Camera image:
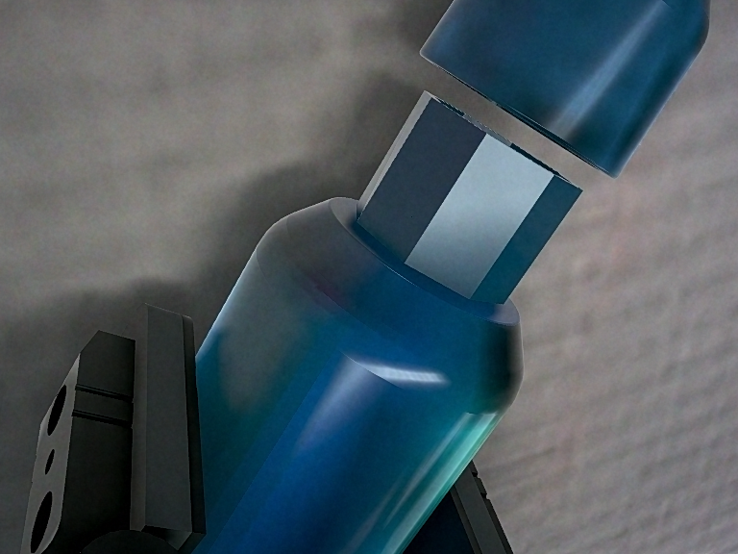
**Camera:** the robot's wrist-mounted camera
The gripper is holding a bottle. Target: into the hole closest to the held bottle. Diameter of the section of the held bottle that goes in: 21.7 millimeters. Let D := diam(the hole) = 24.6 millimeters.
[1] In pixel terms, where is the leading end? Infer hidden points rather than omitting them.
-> x=502, y=138
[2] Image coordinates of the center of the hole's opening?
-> x=516, y=116
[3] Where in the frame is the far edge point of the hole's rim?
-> x=515, y=117
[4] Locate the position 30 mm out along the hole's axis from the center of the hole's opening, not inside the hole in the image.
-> x=390, y=306
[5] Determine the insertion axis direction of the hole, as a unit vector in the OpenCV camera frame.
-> [0.52, -0.81, -0.29]
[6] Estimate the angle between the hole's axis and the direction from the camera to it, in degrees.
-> 89.6 degrees
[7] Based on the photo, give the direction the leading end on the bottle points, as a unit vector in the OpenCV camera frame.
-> [0.50, -0.82, -0.28]
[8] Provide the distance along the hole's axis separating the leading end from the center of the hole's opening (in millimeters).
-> 3 mm
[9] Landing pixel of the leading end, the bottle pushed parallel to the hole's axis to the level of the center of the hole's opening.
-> x=516, y=116
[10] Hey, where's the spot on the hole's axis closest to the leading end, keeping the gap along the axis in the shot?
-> x=502, y=138
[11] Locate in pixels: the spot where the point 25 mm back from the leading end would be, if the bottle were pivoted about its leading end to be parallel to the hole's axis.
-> x=395, y=299
